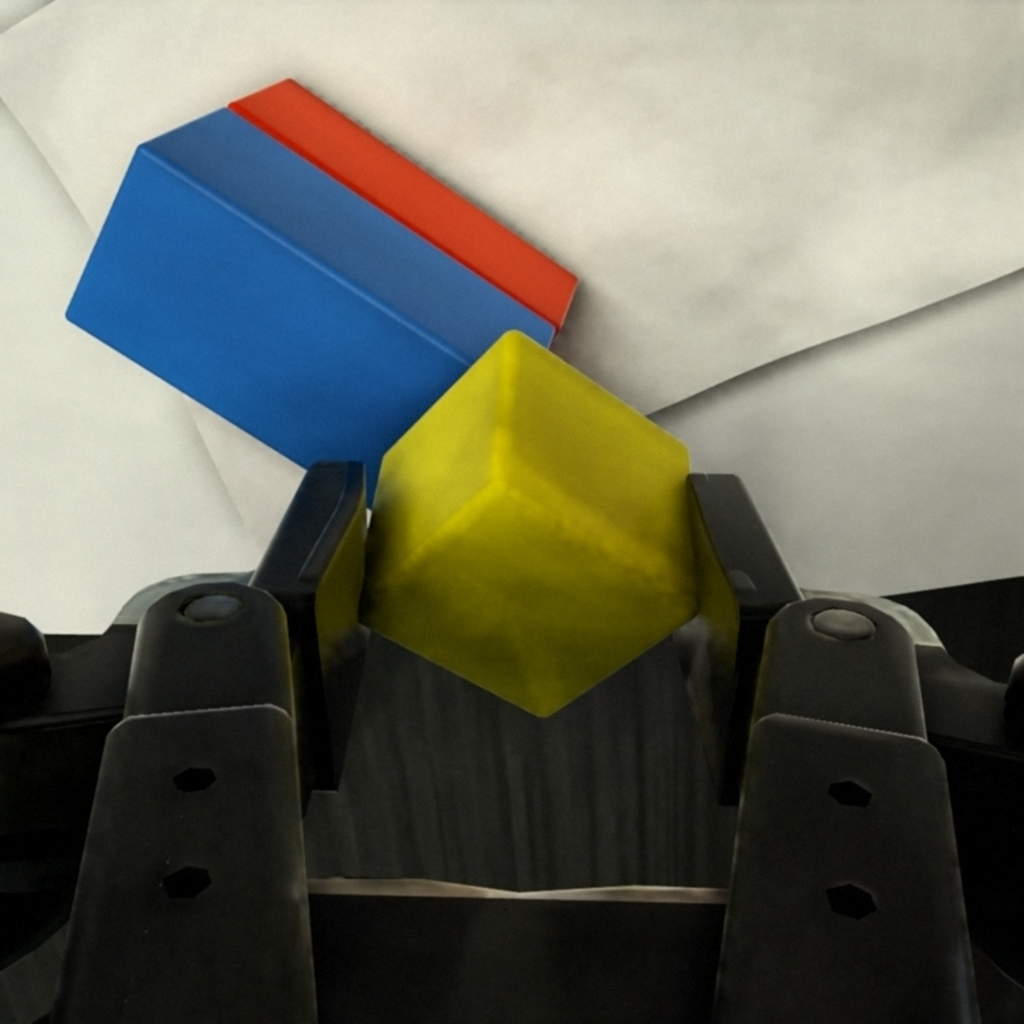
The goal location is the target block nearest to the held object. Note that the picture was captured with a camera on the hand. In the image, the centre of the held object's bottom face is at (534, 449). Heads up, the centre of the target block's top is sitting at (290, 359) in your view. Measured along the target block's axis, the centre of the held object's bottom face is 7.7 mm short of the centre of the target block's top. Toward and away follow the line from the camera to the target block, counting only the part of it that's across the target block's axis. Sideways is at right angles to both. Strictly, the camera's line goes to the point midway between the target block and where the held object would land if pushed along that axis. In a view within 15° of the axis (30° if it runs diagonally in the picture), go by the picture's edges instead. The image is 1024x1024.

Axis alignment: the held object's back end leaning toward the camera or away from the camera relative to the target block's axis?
Away
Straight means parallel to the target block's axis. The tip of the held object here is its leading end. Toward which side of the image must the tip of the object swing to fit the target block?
Right
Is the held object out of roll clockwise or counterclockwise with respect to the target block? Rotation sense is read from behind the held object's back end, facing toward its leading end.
Clockwise
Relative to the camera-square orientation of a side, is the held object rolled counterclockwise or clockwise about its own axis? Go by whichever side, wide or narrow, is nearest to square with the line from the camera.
Clockwise
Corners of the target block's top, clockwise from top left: (136, 139), (531, 400), (424, 549), (58, 319)
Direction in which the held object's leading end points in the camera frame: [0.06, -0.70, 0.71]
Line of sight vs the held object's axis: 41.6°
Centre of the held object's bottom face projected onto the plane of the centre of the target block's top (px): (543, 425)
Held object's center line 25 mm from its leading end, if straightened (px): (500, 548)
